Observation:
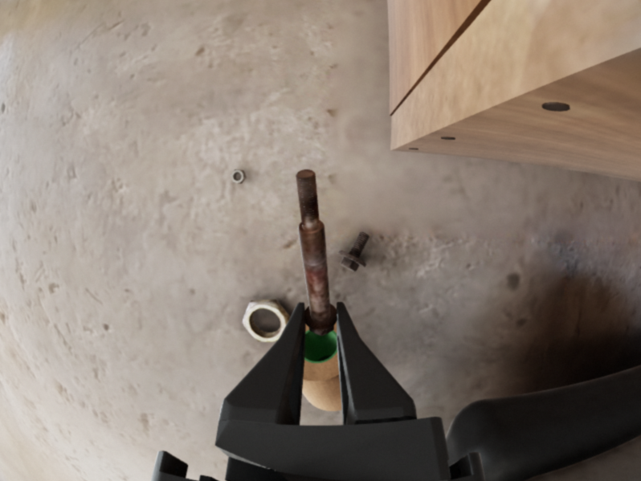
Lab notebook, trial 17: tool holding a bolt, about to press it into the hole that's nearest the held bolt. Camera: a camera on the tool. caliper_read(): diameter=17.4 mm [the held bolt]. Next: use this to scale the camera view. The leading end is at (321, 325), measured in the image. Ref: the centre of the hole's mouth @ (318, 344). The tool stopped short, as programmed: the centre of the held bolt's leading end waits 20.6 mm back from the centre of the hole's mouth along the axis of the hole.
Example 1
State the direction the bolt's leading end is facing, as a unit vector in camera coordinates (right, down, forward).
[0.08, 0.80, 0.59]
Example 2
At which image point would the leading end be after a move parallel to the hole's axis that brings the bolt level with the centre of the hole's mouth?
(328, 343)
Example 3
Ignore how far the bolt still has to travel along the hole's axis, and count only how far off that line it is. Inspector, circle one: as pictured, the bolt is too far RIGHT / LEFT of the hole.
Right
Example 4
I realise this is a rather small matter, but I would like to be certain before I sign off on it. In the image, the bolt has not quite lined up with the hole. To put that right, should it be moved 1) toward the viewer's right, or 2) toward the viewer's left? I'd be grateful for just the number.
2
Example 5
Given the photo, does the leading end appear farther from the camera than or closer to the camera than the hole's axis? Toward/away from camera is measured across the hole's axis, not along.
Closer
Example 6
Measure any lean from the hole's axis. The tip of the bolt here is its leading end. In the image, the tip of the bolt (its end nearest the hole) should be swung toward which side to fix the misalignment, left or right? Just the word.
right
